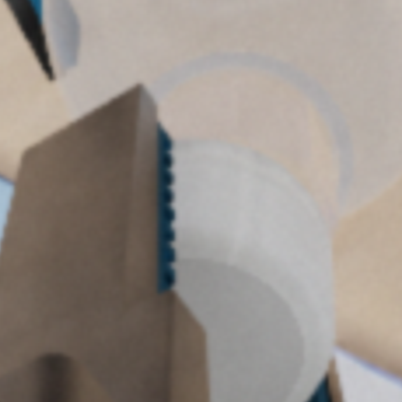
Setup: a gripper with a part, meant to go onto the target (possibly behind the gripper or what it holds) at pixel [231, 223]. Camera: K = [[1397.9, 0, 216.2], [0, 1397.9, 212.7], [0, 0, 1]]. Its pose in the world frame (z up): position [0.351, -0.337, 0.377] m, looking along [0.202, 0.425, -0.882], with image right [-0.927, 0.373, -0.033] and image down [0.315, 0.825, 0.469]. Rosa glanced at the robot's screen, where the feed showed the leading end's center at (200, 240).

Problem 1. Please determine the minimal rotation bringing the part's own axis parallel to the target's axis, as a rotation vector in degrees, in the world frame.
[5, -3, 0]
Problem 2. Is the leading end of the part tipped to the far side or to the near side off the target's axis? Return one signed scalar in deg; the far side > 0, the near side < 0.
-5.7
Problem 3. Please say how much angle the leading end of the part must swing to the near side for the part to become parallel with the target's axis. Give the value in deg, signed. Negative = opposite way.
-5.7
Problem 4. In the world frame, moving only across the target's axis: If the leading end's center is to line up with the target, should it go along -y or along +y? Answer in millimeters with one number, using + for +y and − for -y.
1.3
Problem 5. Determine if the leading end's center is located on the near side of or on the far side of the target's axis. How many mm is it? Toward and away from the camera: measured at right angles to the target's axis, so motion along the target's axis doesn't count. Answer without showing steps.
Far side, 0.4 mm
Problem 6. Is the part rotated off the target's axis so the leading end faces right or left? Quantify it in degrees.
Right, 0.6°
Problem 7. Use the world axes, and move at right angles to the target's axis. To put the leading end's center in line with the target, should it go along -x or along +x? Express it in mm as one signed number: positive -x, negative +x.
3.6
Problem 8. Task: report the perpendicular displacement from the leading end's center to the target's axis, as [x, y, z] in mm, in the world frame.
[-3.6, 1.3, 0.0]
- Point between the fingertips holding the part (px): (185, 259)
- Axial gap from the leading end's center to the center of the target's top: 4.3 mm
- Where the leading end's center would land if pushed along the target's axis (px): (201, 224)
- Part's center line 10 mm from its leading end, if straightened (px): (196, 281)
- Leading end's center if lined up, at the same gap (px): (230, 240)
